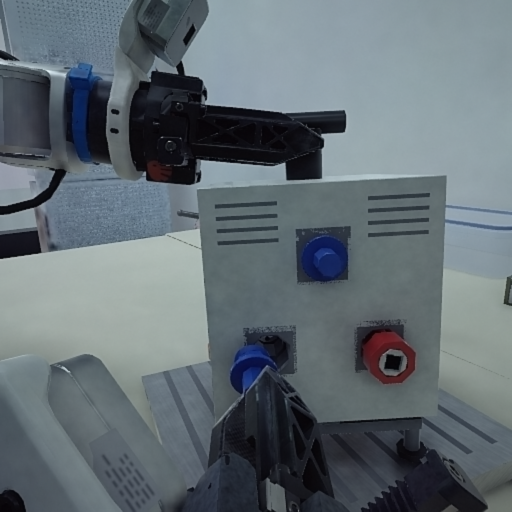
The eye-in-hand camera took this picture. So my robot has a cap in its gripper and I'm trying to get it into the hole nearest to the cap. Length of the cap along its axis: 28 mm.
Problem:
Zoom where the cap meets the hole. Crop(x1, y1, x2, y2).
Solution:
crop(180, 290, 320, 430)
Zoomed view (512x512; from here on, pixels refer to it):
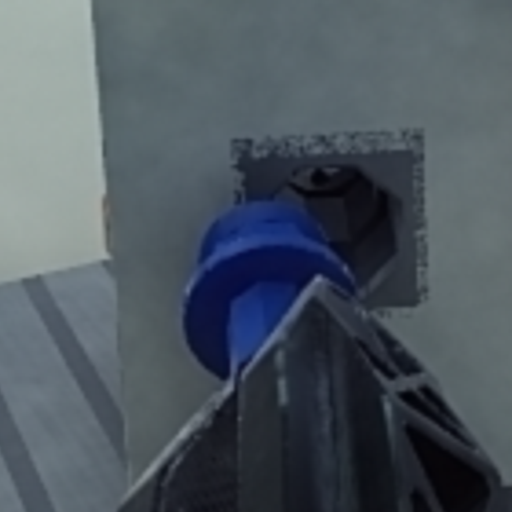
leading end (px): (262, 248)
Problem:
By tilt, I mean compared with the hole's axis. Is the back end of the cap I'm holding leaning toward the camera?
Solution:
No.
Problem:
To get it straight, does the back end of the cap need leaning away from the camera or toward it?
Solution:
Toward the camera
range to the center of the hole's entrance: 21.9 cm
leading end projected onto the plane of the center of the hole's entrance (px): (262, 232)
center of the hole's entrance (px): (332, 232)
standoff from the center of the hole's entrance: 0.49 cm
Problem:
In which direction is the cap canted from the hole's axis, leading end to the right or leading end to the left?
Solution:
left
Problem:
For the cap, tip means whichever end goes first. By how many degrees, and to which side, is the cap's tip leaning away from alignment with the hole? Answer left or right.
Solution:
3.1 degrees, left
